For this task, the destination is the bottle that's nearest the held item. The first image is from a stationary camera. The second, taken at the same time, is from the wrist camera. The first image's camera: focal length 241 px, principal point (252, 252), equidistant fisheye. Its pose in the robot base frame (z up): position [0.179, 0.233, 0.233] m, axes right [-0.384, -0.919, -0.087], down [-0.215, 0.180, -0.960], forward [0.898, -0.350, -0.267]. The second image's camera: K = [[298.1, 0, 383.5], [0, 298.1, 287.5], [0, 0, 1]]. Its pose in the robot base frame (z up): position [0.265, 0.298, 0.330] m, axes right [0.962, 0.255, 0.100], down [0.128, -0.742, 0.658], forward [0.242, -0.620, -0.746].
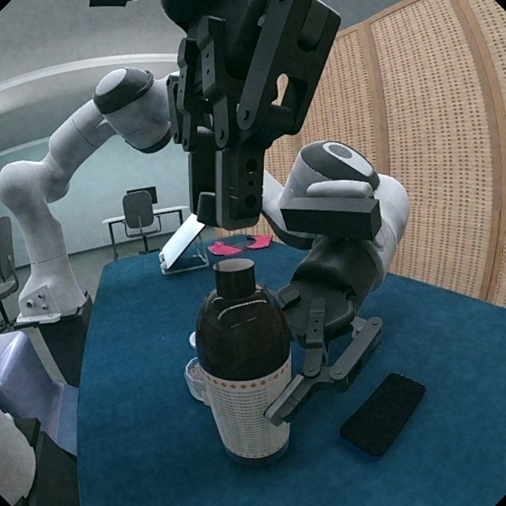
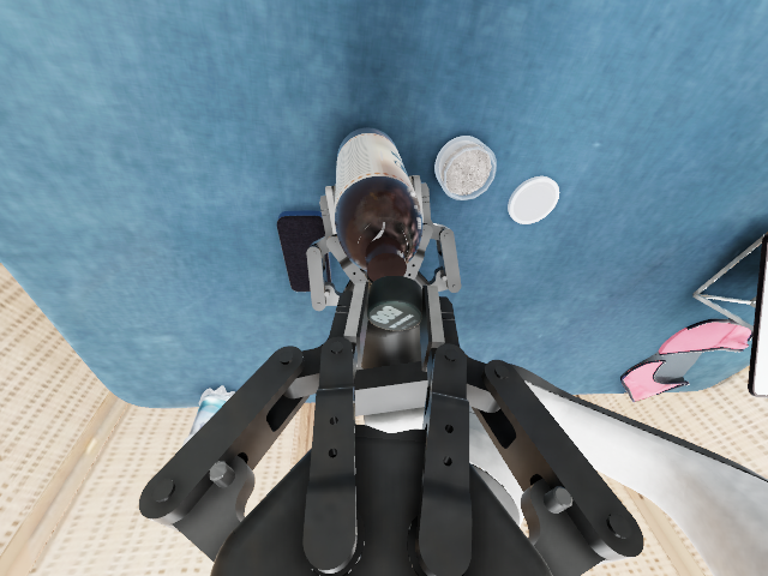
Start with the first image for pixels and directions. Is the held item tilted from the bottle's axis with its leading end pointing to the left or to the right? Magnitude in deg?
14.7° left
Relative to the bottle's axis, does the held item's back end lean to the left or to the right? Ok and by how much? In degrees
14.7° right
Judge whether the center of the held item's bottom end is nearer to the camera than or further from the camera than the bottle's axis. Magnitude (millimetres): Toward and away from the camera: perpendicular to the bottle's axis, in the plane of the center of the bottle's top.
0 mm
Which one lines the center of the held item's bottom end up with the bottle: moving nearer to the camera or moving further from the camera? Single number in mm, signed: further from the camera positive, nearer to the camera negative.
0
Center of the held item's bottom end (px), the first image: (221, 223)
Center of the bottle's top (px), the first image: (233, 264)
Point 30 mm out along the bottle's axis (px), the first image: (227, 213)
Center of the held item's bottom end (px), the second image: (395, 292)
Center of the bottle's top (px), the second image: (386, 269)
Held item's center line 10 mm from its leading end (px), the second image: (394, 308)
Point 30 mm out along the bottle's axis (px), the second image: (393, 304)
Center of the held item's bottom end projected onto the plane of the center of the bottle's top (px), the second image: (390, 264)
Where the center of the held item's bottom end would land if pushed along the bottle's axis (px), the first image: (226, 265)
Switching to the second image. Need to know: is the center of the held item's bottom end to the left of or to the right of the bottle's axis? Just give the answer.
Right
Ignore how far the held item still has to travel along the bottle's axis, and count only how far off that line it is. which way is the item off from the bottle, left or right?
right
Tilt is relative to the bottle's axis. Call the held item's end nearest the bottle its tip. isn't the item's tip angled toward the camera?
yes
